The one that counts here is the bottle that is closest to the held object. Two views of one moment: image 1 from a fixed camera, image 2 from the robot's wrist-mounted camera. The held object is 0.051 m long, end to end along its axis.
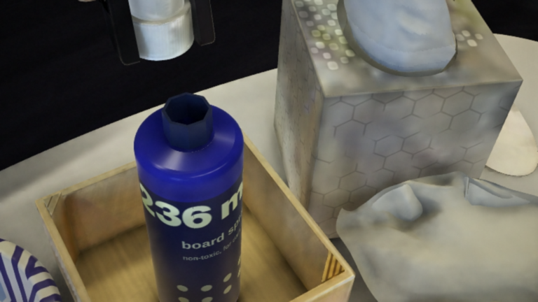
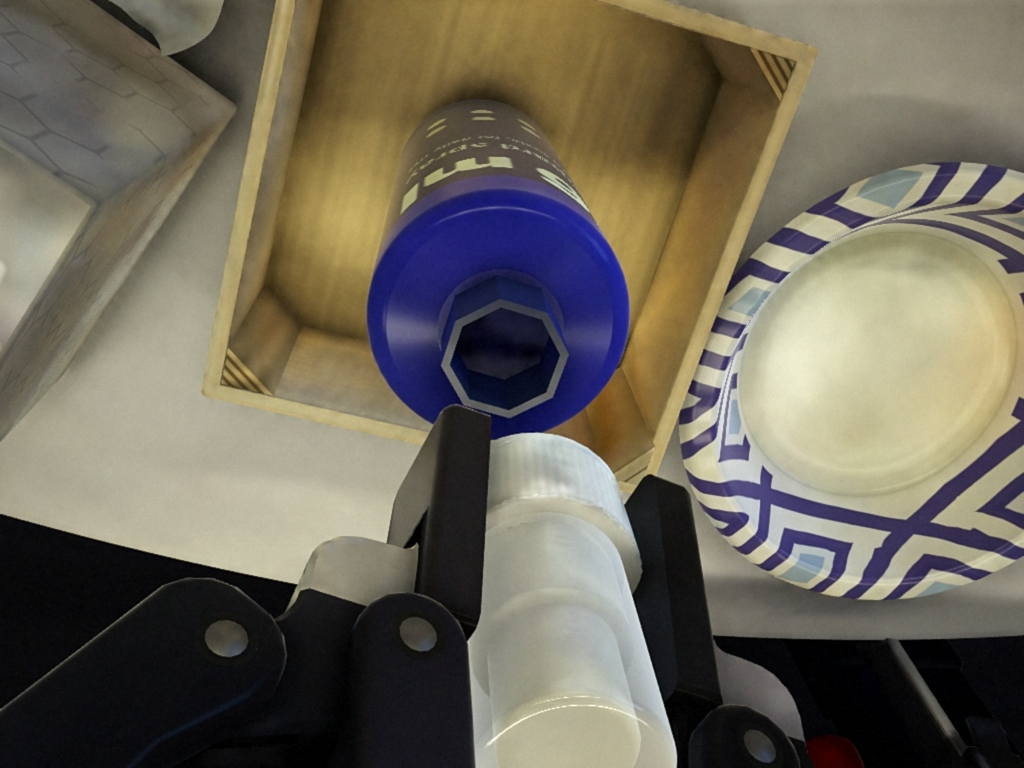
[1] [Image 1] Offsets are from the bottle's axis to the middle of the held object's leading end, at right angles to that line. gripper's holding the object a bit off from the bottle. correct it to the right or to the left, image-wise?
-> to the right
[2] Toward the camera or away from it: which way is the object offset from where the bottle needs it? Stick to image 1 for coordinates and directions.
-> Away
